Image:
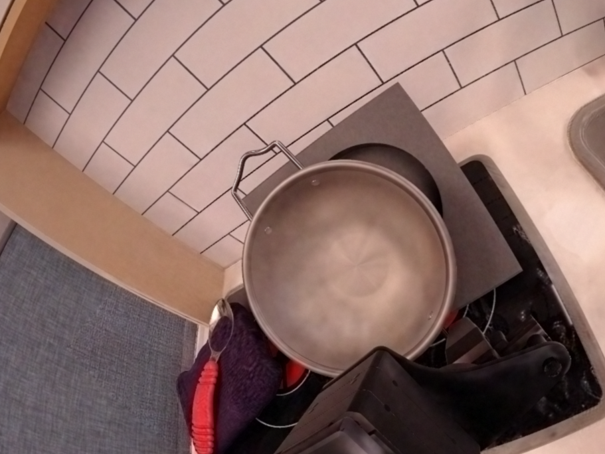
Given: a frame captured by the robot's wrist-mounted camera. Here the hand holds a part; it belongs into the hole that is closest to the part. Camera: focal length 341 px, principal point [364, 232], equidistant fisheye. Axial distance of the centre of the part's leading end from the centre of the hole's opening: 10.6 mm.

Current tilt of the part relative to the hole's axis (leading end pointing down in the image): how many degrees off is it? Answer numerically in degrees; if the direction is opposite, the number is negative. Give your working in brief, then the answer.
Leading end at [356, 265]
30 mm back along its center line: [339, 274]
If it were straight, that would be at [338, 275]
The difference has a component of 1.0 px up in the image
At about 2.27 px/mm, that's 1.0 / 2.27 = 0.4 mm
Its rear end leans asin(0.4 / 30) = 1° that way, so its leading end points down in the image
=> +1
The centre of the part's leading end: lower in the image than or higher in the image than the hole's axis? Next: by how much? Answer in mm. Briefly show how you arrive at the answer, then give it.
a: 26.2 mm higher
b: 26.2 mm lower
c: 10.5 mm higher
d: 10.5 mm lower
Leading end at [356, 265], hole at [370, 213]
Gap along the axis ≈ 10.6 mm
Pushed straight in, it lands at [361, 262]
Its miss has a component of 48.5 px down in the image
Scale that way ≈ 1.85 px/mm
Offset = 48.5 / 1.85 = 26.2 mm
=> b
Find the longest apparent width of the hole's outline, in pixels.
142 px
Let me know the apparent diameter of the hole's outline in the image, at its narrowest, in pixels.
138 px
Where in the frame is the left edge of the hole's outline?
[304, 214]
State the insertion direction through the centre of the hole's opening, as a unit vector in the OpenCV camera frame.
[0.25, -0.06, 0.97]
